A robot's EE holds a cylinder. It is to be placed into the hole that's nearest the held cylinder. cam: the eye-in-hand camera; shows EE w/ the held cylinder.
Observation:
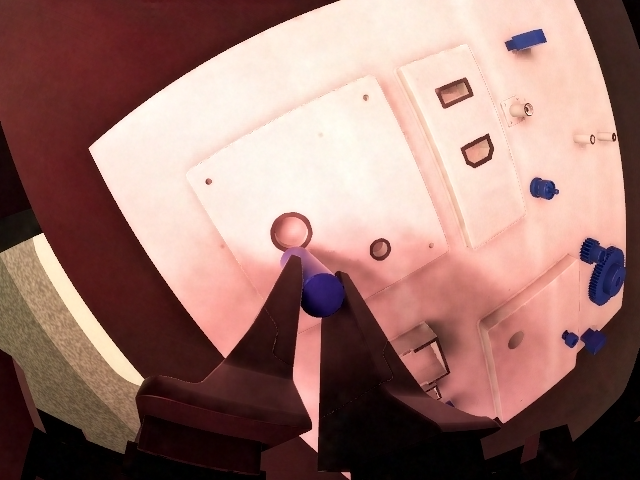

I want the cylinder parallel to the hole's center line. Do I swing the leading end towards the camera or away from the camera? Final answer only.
towards
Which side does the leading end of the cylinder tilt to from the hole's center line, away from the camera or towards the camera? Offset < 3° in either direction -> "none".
away
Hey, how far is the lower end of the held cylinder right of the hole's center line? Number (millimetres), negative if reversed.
0.4
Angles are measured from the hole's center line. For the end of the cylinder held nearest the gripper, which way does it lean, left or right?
right
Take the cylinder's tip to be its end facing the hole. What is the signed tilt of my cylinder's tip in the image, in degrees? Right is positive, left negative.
-8°
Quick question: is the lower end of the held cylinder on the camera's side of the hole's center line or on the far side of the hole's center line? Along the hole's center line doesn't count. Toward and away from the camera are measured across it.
far side
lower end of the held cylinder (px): (296, 262)
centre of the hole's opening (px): (291, 233)
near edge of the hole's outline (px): (289, 216)
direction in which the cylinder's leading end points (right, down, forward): [-0.25, -0.15, 0.96]
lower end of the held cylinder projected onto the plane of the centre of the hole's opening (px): (295, 253)
